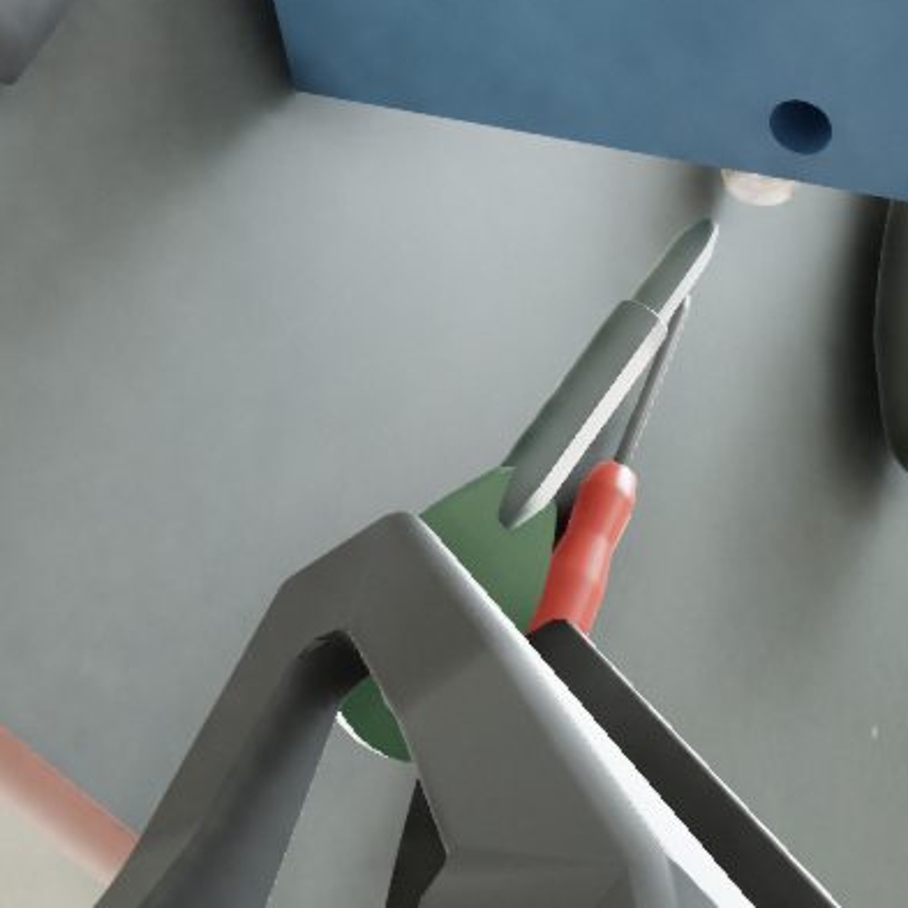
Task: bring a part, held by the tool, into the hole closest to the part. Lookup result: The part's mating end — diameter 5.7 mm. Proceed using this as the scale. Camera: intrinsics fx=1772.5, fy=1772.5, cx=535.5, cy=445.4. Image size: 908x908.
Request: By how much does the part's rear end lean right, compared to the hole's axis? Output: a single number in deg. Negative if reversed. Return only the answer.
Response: -6

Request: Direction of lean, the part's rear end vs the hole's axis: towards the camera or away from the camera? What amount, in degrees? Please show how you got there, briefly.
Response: If it were straight, the part would be seen about 44° from end-on
It's seen about 63° from end-on
Its rear end leans 63 - 44 = 19° away from the camera, so its leading end points towards the camera
Answer: Away, 19 deg

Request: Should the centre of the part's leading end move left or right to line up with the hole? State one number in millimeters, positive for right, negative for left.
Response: 3.2

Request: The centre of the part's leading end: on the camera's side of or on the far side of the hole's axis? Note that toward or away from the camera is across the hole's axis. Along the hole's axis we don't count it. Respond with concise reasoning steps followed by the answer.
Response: Leading end at (711, 222), hole at (800, 127)
Gap along the axis ≈ 11.3 mm
Pushed straight in, it lands at (749, 155)
Its miss has a component of 49.1 px away from the camera
Scale that way ≈ 7.69 px/mm
Offset = 49.1 / 7.69 = 6.4 mm
Answer: Far side
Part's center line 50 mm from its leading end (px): (415, 627)
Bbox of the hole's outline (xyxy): [769, 100, 831, 154]
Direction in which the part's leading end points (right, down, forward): [0.56, -0.77, 0.31]
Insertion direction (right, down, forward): [0.40, -0.69, 0.61]
